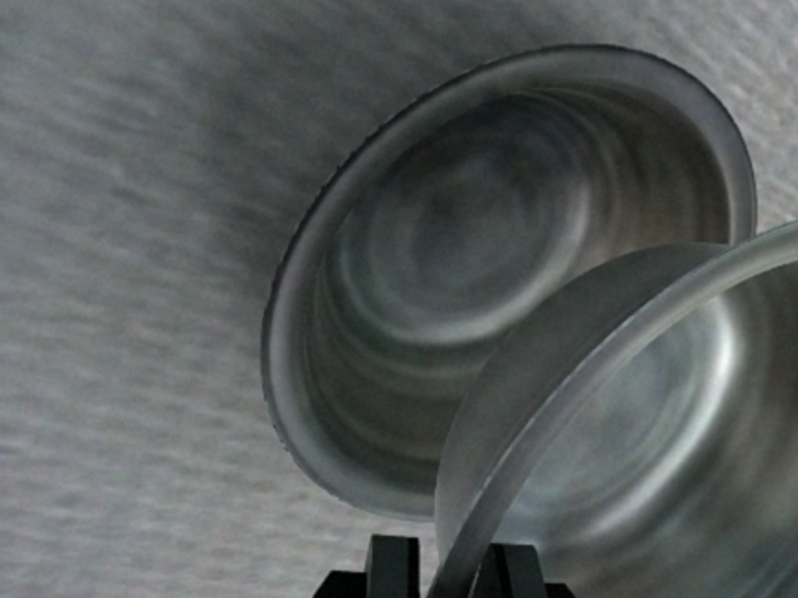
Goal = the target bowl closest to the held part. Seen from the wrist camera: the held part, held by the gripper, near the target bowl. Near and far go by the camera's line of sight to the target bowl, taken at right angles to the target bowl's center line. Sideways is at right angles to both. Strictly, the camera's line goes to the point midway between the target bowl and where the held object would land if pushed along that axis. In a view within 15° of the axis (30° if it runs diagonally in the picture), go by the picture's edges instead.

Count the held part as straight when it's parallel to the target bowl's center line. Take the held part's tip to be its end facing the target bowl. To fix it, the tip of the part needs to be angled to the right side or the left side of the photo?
It needs to be angled to the right side.
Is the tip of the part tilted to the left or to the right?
The tip is tilted to the left.
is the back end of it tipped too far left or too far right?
right
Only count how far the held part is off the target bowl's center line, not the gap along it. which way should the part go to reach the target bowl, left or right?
right
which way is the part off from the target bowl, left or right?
left
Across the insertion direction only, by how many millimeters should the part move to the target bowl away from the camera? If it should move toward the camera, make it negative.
-5.8 mm
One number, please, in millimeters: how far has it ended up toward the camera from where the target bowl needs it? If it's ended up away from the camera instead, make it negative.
-5.8 mm
